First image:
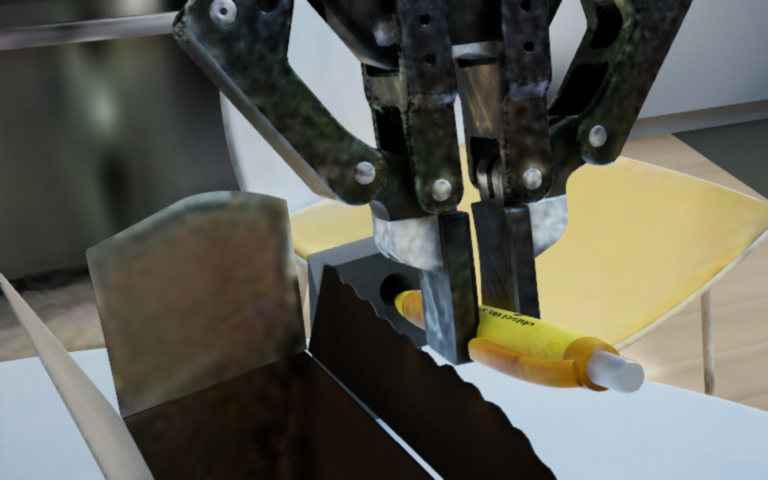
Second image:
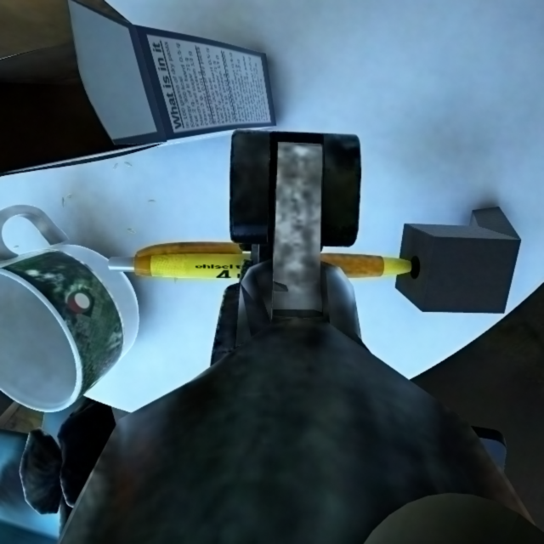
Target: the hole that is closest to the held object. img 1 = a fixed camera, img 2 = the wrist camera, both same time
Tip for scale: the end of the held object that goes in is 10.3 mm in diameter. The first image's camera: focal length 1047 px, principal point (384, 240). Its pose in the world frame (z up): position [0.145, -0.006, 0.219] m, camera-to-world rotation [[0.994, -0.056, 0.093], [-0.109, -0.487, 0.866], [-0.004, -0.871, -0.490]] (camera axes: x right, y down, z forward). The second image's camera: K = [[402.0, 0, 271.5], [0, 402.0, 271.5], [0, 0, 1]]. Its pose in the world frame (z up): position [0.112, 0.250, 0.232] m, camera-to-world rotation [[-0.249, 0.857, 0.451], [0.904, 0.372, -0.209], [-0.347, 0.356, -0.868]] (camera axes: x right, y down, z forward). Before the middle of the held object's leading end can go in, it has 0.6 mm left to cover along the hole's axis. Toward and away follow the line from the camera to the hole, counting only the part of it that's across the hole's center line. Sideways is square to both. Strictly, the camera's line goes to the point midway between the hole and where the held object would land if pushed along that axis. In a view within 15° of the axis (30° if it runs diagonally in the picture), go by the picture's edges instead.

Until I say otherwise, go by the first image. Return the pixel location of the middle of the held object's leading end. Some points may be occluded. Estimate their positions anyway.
(402, 301)

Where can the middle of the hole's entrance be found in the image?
(397, 290)

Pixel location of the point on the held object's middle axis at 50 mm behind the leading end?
(460, 320)

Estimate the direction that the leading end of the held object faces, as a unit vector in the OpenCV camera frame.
[-0.30, -0.05, 0.95]

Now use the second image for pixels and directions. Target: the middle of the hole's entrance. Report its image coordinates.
(414, 267)

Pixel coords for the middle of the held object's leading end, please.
(410, 266)

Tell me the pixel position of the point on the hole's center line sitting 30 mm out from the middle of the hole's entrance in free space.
(352, 265)

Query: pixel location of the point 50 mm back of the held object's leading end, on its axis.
(306, 265)

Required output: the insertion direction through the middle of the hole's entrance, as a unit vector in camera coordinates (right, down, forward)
[1.00, 0.03, 0.08]

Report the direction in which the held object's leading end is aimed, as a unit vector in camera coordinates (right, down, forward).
[1.00, 0.00, 0.09]

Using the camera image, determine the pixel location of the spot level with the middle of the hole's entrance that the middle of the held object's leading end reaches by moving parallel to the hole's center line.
(411, 266)

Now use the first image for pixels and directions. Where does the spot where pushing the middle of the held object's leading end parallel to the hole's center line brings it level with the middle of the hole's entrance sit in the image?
(401, 301)

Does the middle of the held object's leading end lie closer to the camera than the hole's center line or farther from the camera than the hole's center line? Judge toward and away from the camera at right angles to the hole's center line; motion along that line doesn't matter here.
Farther

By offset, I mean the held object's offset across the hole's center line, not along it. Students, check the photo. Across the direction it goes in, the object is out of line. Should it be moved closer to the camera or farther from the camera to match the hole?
Closer

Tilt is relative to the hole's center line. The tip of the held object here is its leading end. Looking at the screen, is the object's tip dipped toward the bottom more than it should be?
Yes

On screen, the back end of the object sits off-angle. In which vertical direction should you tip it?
Down

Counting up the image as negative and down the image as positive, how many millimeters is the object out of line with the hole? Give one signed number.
+2.5 mm

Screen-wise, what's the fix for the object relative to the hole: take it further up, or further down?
Take it further up on the screen.

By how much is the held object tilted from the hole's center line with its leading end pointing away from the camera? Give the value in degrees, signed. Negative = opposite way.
0
